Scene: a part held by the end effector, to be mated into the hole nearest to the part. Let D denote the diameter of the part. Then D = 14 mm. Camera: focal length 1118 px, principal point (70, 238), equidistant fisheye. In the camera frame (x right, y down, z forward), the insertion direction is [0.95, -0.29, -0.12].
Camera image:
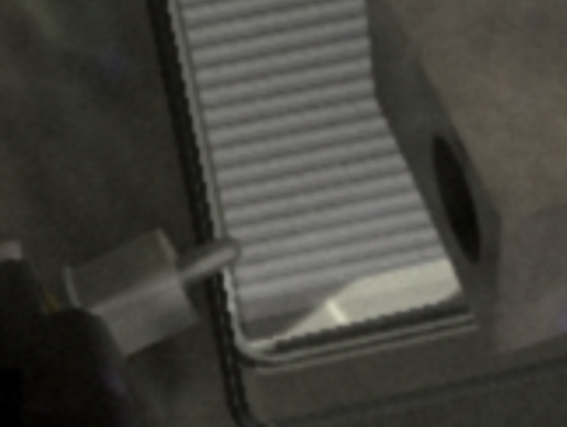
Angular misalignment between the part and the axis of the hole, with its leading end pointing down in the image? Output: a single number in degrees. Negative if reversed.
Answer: -9

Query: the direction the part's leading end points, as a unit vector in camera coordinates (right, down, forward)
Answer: [0.88, -0.44, -0.18]

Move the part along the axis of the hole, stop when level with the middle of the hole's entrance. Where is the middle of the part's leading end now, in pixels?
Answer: (455, 178)

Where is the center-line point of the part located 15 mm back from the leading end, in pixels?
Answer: (130, 297)

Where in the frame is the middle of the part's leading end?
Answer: (241, 243)

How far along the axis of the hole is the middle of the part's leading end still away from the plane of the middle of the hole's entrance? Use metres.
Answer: 0.0276 m

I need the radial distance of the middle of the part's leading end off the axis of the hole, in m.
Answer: 0.0039 m
